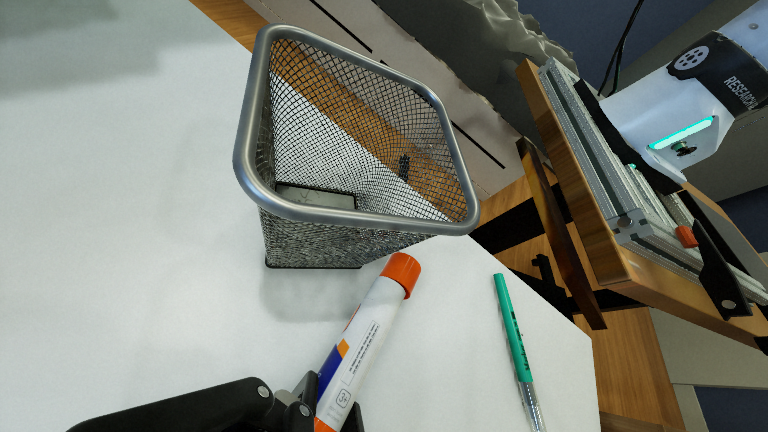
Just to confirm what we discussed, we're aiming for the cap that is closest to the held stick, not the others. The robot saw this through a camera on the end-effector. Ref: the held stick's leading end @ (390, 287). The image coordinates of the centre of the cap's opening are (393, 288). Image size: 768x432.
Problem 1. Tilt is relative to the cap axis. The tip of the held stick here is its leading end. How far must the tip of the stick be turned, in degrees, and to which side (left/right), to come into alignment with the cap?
1.7 degrees, left
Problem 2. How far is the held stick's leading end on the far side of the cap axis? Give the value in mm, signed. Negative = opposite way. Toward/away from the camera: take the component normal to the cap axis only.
-0.7
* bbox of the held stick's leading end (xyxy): [375, 276, 405, 298]
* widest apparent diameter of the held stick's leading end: 34 px
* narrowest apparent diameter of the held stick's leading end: 15 px
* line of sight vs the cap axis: 63.7°
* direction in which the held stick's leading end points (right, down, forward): [0.46, -0.62, 0.63]
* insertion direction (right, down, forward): [0.44, -0.64, 0.64]
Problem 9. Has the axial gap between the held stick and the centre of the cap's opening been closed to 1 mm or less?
yes
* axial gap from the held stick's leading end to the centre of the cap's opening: 0.6 mm
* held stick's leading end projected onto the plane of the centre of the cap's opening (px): (390, 286)
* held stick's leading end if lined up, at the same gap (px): (392, 289)
